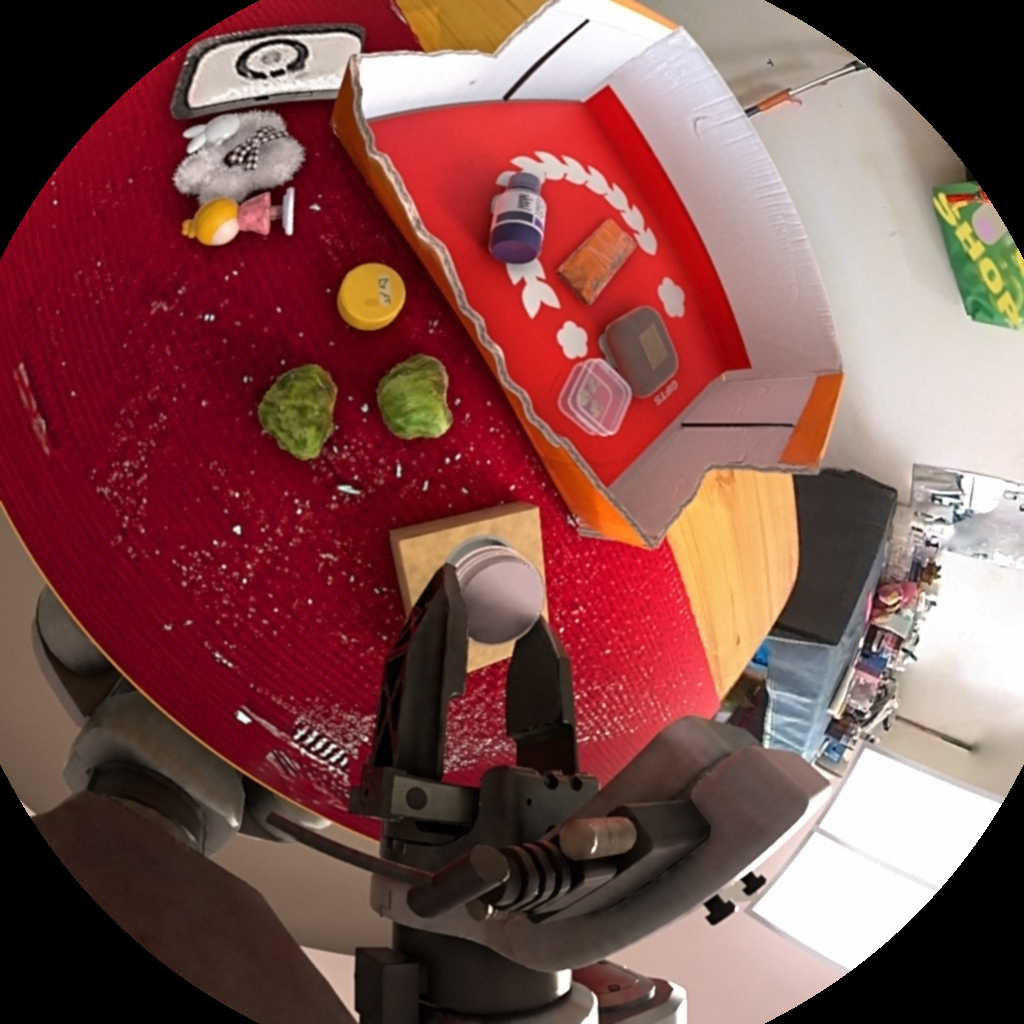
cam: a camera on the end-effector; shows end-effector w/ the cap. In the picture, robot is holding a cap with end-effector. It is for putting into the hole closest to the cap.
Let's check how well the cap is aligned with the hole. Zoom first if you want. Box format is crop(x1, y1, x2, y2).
crop(350, 430, 570, 650)
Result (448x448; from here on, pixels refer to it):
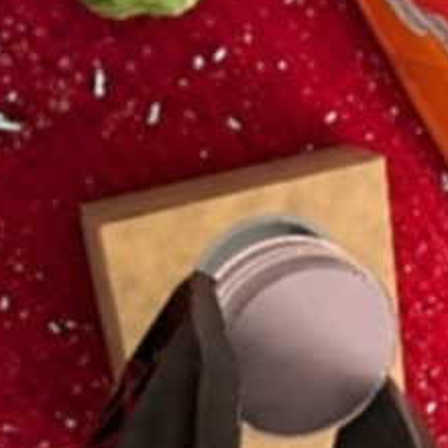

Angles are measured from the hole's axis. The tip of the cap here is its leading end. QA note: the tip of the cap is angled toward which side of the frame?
Right

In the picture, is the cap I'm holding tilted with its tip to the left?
No

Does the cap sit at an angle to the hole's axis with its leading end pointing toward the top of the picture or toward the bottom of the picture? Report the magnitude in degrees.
4.3 deg up

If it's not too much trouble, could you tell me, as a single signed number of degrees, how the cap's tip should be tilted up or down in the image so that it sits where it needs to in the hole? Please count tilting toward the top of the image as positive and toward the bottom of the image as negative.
-4.3°

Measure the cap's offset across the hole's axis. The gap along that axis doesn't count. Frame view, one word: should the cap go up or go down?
down

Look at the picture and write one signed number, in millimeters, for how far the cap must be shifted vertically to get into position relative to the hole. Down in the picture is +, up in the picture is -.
+9.0 mm

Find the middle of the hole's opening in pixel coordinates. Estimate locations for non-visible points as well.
(269, 302)

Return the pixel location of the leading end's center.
(282, 326)

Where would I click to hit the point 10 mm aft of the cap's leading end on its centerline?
(302, 348)

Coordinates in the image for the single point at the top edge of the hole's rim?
(267, 221)

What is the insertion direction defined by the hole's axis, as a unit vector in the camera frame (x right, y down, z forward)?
[-0.48, -0.16, 0.86]

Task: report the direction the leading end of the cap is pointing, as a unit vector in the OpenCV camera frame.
[-0.42, -0.24, 0.88]

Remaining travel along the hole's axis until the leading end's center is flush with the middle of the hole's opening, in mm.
36.1 mm

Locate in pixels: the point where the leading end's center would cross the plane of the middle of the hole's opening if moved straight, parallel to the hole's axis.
(216, 275)
